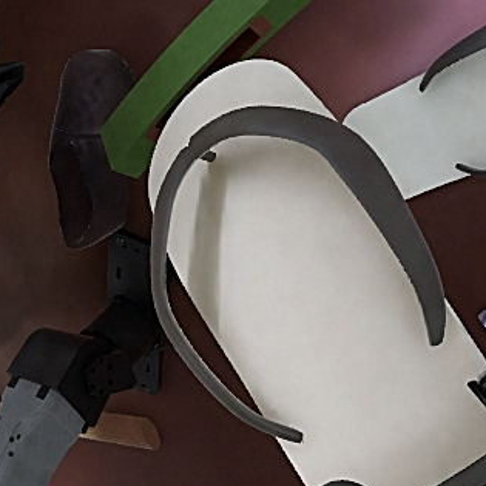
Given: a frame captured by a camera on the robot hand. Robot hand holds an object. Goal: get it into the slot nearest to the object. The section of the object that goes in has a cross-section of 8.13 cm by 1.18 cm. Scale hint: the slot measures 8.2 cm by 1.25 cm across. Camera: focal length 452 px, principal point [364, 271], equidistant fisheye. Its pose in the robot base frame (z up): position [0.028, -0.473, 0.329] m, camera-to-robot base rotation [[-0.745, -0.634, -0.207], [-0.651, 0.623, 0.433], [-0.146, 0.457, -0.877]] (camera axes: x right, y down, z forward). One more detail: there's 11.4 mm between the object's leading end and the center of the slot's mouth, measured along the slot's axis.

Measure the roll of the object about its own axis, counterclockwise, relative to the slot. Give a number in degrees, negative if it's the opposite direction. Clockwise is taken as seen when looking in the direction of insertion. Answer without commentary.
-4
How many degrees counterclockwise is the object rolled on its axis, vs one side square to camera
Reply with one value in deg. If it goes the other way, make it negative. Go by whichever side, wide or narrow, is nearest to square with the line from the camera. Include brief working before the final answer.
Across its leading end, its midline runs from [181, 112] to [211, 82]
Square to the camera, that would run from [177, 108] to [214, 86]
So it's rolled about 19° counterclockwise
Answer: 19
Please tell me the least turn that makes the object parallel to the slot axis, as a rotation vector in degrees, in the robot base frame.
[-1, -4, -2]
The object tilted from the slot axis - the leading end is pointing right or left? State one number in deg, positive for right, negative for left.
0
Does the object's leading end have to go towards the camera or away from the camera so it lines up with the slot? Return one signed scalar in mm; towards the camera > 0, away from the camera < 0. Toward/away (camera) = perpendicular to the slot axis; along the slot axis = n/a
-2.9
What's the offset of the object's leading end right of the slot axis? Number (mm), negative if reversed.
-9.4
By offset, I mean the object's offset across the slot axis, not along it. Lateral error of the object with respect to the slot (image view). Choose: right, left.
Left
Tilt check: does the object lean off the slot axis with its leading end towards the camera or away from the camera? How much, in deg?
5° away
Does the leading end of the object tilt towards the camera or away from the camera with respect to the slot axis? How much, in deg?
5° away
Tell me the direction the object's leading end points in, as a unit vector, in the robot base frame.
[0.79, 0.04, -0.61]
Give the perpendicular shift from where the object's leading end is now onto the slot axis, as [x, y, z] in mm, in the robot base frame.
[-4.2, -6.3, -6.3]
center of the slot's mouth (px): [205, 81]
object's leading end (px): [196, 97]
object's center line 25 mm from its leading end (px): [209, 121]
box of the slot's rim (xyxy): [154, 26, 261, 133]
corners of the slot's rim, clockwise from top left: [249, 26], [261, 37], [168, 133], [154, 126]
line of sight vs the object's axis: 37°
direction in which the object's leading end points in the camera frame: [-0.53, -0.75, 0.40]
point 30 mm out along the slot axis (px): [223, 110]
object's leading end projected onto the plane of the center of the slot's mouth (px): [190, 86]
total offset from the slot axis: 9.9 mm
